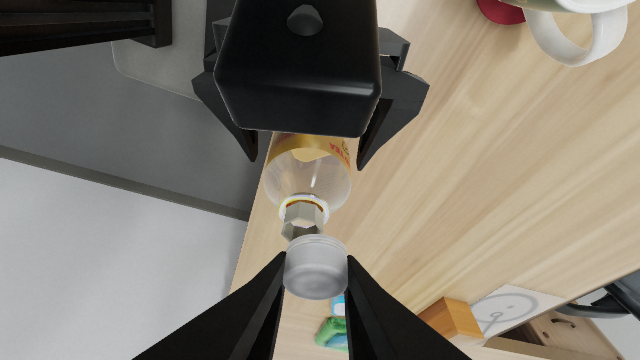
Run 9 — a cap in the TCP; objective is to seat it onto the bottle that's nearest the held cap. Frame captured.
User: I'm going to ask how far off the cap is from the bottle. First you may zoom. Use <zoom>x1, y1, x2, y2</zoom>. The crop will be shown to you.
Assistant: <zoom>240, 160, 390, 310</zoom>
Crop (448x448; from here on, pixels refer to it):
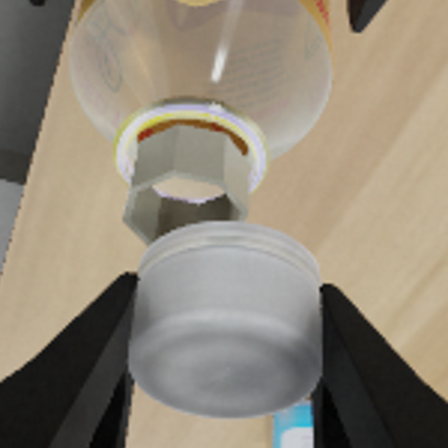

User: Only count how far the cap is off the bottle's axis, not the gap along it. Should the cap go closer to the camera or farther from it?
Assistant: Farther

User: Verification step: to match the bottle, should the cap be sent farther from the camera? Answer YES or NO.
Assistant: YES

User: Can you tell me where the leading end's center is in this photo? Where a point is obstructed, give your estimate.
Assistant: [229, 280]

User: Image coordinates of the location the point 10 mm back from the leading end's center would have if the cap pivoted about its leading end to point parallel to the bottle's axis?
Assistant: [226, 337]

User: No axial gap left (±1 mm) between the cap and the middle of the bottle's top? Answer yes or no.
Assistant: No

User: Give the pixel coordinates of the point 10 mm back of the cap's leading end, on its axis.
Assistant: [226, 337]

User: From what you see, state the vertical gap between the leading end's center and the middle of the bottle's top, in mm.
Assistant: 16.8

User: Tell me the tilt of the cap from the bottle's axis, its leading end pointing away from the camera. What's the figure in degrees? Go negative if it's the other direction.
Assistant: -1

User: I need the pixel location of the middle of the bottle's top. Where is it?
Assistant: [185, 216]

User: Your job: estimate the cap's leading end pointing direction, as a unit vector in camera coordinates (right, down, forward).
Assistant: [0.03, -0.60, 0.80]
